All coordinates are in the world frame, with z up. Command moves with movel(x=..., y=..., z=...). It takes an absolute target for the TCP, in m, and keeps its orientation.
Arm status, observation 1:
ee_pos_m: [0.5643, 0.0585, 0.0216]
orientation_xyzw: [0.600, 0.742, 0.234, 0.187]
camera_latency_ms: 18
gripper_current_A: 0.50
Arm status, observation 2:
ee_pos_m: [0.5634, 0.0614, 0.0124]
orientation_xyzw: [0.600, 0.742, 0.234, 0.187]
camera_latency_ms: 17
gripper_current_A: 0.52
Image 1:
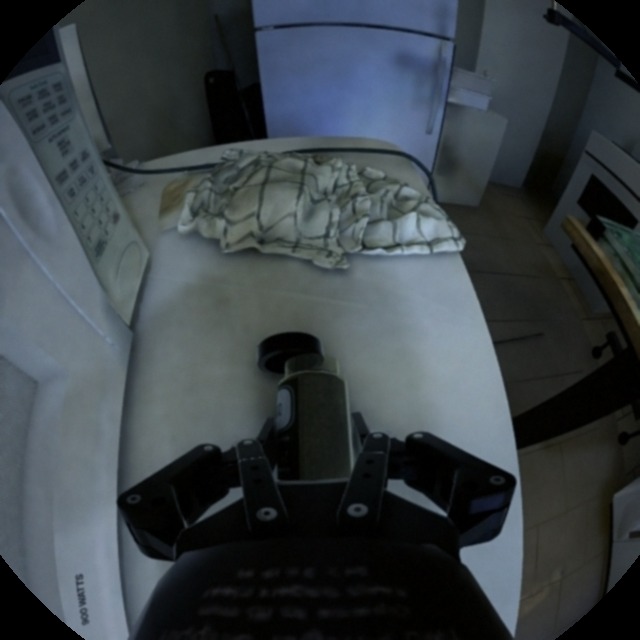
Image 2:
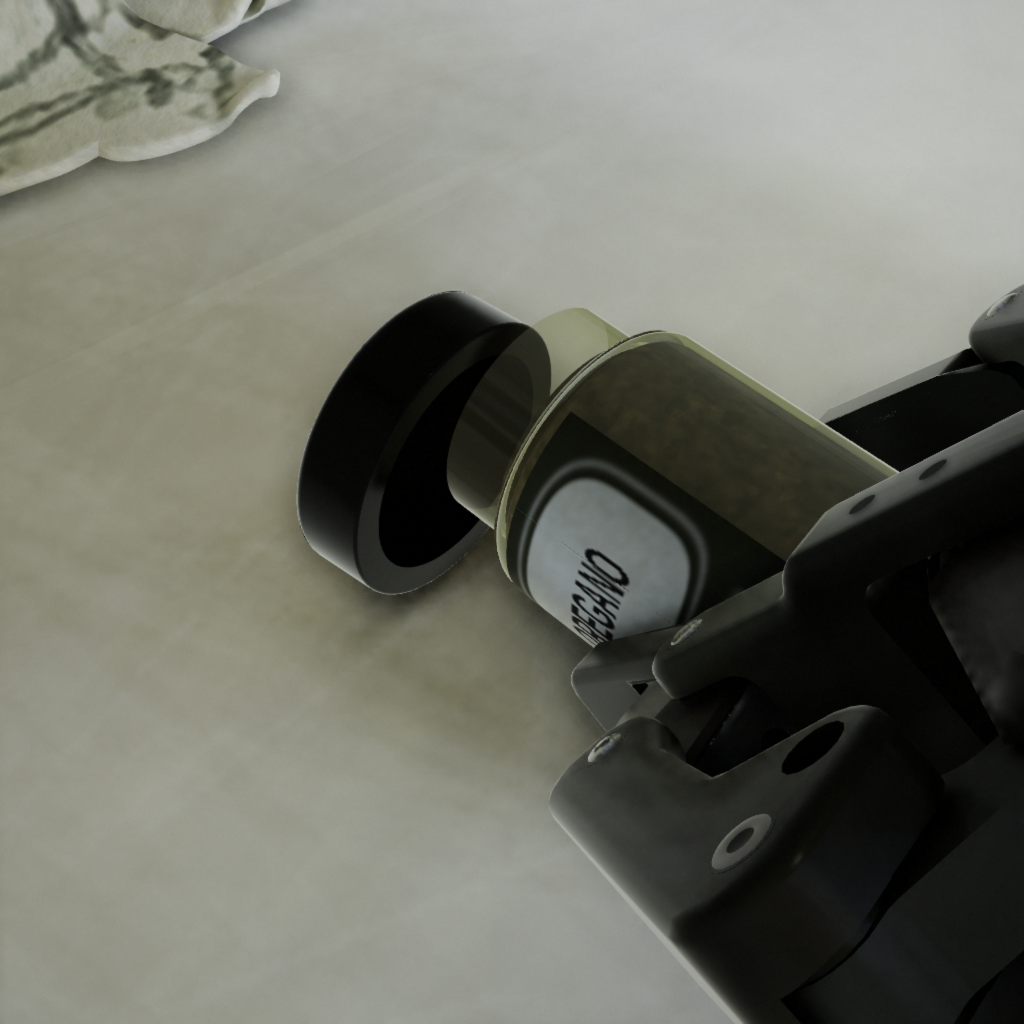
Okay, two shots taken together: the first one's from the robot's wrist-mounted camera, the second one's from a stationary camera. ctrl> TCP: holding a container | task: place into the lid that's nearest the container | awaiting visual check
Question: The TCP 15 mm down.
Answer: movel(x=0.5634, y=0.0614, z=-0.0026)

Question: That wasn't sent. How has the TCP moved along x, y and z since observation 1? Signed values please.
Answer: [-0.0009, 0.0029, -0.0092]
